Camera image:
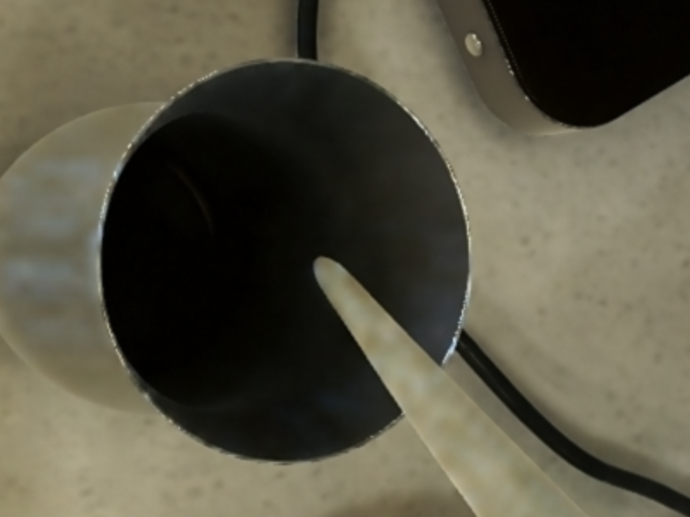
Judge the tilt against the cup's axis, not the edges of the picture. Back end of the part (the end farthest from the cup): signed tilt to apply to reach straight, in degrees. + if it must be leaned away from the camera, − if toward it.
17°
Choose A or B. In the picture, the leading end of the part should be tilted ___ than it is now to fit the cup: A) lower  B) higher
A
